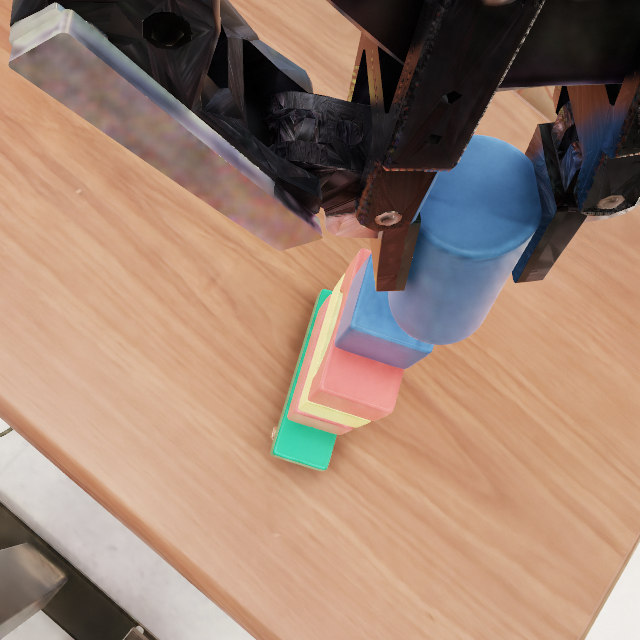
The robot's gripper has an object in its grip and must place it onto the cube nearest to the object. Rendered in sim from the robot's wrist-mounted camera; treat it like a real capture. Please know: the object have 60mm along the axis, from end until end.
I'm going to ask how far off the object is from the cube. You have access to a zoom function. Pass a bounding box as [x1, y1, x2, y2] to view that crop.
[310, 140, 640, 470]
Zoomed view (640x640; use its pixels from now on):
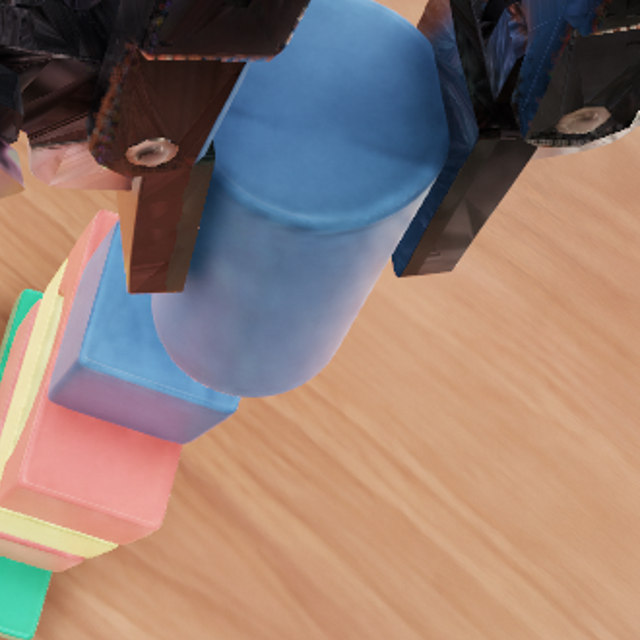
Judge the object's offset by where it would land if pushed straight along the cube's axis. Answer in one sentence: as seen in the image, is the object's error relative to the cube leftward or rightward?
Its error is rightward.
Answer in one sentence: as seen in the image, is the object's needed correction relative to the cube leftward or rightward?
Its needed correction is leftward.
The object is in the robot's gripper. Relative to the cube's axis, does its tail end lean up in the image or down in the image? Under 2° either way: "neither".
Up
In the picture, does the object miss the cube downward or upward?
It misses downward in the picture.
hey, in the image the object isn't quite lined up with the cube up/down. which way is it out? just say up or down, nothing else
down
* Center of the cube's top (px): (179, 312)
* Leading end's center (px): (248, 306)
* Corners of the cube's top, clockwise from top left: (120, 210), (276, 263), (240, 416), (77, 362)
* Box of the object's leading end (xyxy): [151, 217, 346, 399]
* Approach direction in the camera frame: [-0.18, 0.26, 0.95]
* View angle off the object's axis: 22.6°
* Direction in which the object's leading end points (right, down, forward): [0.03, 0.33, 0.94]
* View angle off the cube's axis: 24.0°
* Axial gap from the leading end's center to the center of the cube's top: 27.2 mm
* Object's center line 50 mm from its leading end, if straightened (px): (396, 182)
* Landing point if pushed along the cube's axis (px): (194, 351)
